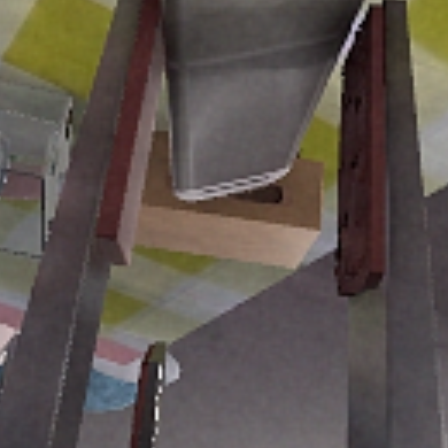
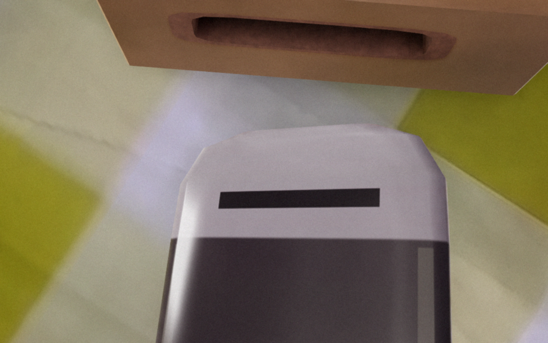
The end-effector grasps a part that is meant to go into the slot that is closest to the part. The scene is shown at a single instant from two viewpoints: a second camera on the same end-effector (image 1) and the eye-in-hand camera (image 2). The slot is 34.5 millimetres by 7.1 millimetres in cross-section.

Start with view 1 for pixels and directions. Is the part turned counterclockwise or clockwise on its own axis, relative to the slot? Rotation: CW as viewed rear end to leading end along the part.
Counterclockwise
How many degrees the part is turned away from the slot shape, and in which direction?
21° counterclockwise
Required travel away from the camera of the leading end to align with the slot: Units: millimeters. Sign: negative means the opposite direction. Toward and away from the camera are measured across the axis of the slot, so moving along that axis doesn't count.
5
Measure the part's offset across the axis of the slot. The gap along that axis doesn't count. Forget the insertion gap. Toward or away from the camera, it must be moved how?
Away from the camera
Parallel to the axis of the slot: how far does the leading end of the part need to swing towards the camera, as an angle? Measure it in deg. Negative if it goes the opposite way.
1
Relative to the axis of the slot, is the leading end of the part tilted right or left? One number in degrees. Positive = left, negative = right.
1
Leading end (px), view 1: (229, 185)
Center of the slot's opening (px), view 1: (229, 187)
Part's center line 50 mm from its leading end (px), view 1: (242, 120)
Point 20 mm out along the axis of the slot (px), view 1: (232, 165)
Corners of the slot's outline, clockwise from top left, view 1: (178, 169), (283, 184), (281, 205), (174, 190)
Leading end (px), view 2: (308, 133)
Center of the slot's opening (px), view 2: (310, 37)
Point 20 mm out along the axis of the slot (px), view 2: (302, 168)
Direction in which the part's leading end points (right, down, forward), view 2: [0.09, -0.94, 0.32]
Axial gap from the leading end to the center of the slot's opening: 17 mm
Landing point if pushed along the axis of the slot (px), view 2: (315, 17)
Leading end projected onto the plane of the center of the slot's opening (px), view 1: (226, 202)
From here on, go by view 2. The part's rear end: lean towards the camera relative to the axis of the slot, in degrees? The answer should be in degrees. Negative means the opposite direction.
1
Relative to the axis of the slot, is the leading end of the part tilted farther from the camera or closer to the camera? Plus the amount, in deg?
Farther, 1°
